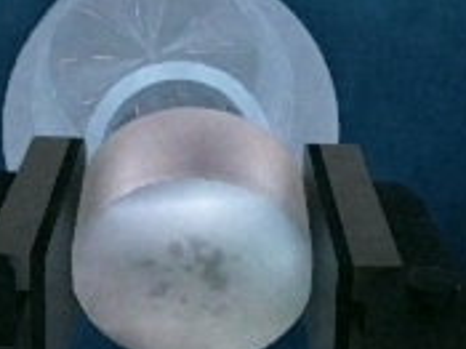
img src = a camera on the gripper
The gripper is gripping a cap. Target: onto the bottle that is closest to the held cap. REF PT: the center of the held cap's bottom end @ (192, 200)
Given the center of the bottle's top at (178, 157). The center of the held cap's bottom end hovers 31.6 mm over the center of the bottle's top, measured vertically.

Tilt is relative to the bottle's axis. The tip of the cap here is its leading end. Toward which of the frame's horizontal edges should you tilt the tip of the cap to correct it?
Toward the bottom edge
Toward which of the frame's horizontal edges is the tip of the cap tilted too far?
Toward the top edge
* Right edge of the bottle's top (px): (275, 156)
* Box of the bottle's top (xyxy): [81, 60, 274, 253]
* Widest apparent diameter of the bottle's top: 194 px
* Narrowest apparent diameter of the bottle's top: 189 px
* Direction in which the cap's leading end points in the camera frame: [0.05, -0.43, 0.90]
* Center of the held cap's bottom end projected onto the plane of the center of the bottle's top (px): (180, 153)
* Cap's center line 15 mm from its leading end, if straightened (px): (200, 230)
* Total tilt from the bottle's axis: 25°
